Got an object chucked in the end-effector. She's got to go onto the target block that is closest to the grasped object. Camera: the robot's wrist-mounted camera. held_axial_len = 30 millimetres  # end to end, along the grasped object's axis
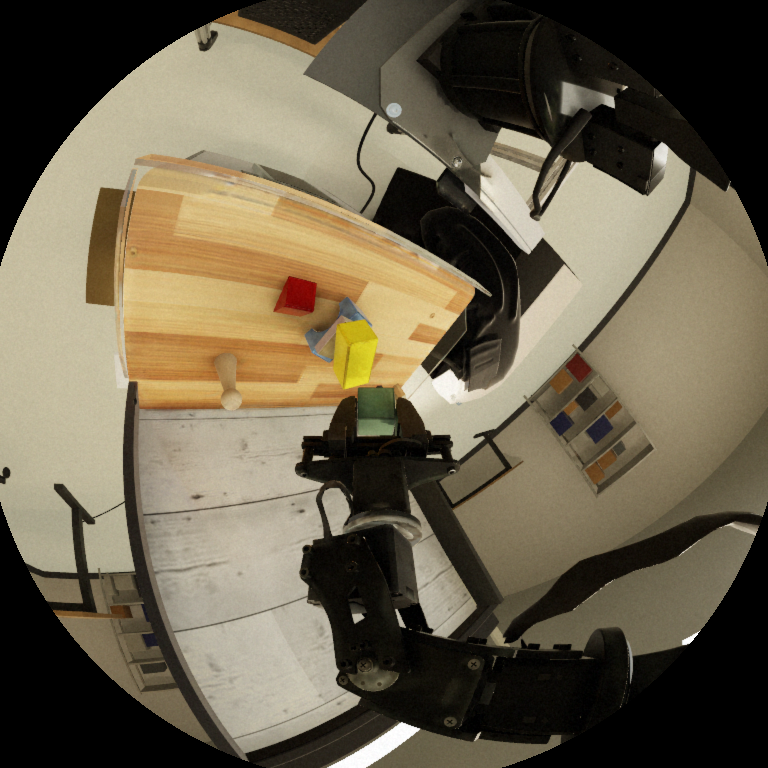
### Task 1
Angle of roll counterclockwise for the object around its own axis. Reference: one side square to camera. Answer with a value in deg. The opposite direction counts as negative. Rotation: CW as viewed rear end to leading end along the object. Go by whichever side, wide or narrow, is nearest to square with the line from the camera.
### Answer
-3

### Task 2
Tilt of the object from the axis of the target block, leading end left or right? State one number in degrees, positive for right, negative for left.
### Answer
24

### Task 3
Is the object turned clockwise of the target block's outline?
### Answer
No.

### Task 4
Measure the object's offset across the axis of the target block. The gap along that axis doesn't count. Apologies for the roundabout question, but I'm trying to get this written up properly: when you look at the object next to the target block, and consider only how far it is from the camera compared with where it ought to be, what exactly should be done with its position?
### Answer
Move it closer to the camera

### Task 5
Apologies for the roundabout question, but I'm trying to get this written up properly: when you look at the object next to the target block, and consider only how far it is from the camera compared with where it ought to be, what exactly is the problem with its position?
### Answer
It's too far from the camera

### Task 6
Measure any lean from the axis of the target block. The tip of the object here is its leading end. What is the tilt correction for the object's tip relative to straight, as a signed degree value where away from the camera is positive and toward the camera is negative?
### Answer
-9°

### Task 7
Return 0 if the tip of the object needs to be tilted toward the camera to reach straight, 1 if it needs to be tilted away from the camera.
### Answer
0

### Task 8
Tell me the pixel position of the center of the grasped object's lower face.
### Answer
[375, 396]

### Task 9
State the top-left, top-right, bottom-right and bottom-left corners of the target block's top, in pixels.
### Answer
[349, 345], [379, 338], [369, 383], [343, 390]

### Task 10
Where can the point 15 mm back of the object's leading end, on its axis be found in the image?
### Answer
[375, 411]

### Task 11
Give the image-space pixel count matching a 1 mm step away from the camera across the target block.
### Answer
0.6

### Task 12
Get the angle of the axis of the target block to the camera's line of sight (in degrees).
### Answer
54

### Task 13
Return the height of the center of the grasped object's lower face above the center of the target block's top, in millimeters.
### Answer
33.1

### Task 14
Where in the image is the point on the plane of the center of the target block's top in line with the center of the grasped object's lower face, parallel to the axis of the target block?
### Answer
[359, 369]
